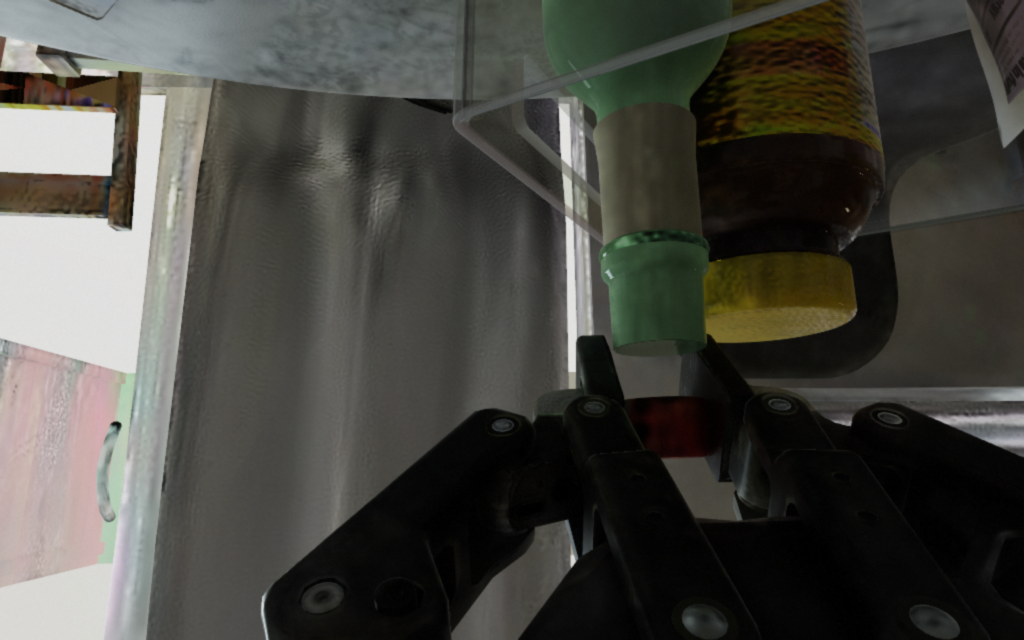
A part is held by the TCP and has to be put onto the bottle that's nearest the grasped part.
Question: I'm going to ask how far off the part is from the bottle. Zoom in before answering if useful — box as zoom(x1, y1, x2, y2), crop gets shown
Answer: zoom(560, 270, 770, 480)
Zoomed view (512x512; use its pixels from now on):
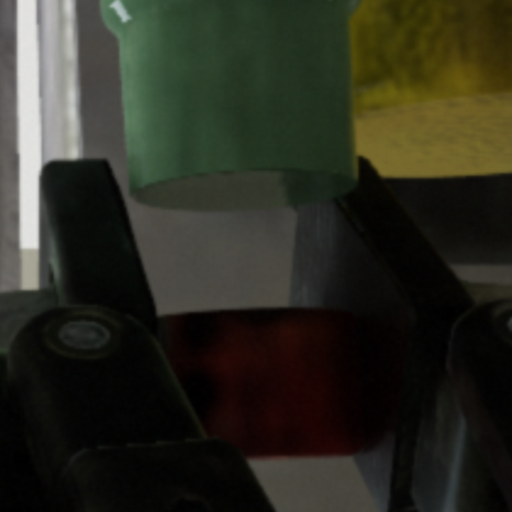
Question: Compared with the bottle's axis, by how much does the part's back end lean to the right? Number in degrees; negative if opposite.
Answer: +1
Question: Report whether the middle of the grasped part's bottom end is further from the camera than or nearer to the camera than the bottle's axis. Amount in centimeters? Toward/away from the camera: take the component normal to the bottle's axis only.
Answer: further, 0.5 cm
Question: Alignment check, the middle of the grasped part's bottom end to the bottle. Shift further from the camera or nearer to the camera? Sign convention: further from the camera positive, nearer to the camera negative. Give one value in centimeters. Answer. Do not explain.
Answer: -0.5
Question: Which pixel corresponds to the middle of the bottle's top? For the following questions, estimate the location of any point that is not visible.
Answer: (242, 192)
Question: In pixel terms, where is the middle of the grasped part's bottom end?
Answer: (229, 321)
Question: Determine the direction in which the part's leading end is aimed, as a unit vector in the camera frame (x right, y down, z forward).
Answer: [-0.03, -0.97, 0.23]
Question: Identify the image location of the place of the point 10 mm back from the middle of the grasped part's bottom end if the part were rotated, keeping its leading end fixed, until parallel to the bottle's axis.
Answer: (235, 424)
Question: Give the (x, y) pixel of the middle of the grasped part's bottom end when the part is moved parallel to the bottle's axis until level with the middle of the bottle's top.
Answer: (222, 202)
